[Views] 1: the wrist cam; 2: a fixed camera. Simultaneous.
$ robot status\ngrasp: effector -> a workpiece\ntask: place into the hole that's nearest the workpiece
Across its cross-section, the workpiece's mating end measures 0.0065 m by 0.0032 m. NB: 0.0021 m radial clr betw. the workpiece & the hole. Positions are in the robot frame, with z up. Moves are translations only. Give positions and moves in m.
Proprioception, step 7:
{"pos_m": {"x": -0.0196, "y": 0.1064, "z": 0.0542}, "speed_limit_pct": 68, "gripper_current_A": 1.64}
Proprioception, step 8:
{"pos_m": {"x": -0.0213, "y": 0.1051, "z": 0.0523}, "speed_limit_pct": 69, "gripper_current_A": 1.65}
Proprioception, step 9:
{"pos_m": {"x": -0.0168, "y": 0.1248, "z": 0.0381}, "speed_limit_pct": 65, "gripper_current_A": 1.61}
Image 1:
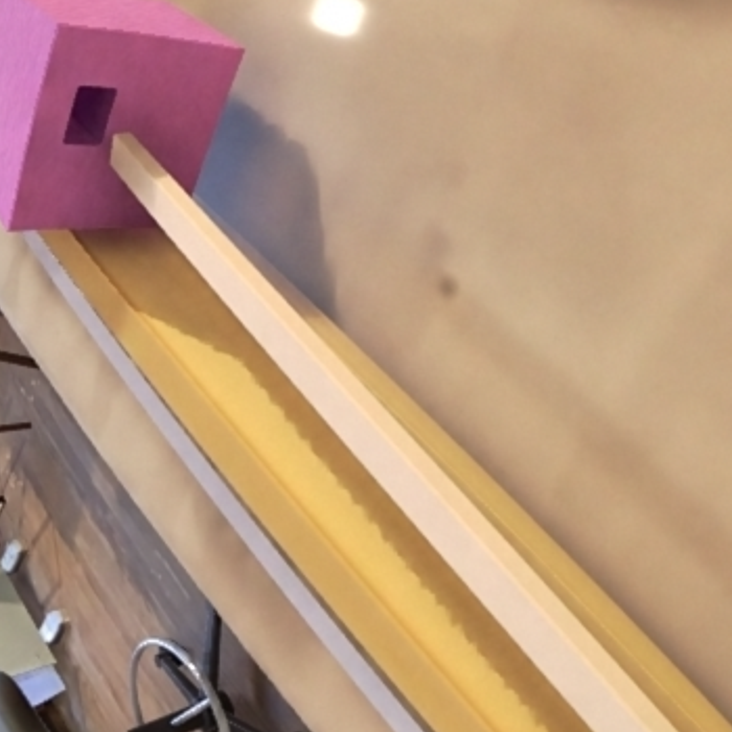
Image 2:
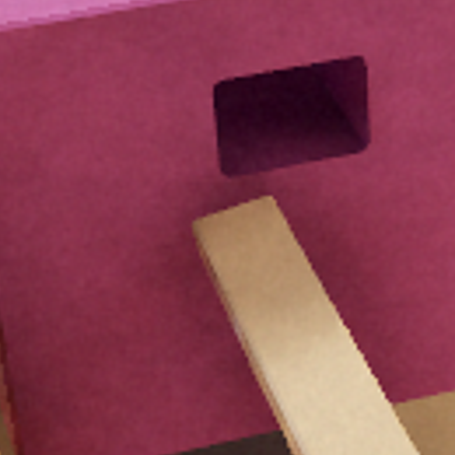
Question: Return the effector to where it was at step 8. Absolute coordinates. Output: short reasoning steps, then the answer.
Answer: Now at {"x": -0.0168, "y": 0.1248, "z": 0.0381}
Move by {"x": -0.0045, "y": -0.0197, "z": 0.0142}
x: -0.0168 - 0.0045 = -0.0213
y: 0.1248 - 0.0197 = 0.1051
z: 0.0381 + 0.0142 = 0.0523
=> {"x": -0.0213, "y": 0.1051, "z": 0.0523}
